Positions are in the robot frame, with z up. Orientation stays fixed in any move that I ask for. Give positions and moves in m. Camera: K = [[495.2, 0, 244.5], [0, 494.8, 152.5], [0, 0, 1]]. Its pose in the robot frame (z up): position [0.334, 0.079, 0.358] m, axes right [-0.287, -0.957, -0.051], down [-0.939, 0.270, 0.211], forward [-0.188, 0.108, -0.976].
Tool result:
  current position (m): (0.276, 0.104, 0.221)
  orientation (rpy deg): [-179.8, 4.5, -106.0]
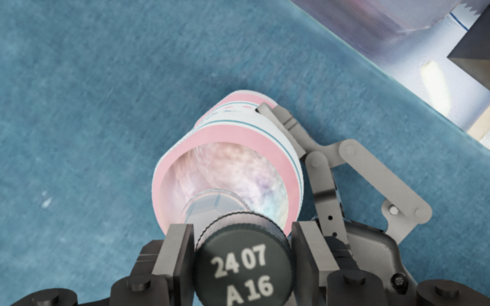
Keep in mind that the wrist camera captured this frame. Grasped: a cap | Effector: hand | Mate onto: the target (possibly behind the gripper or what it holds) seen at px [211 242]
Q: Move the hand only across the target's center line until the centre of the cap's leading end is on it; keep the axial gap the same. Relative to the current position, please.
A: (0.006, 0.009, 0.000)
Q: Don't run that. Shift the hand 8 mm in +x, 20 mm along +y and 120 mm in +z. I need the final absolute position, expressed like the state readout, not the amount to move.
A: (0.284, 0.124, 0.341)
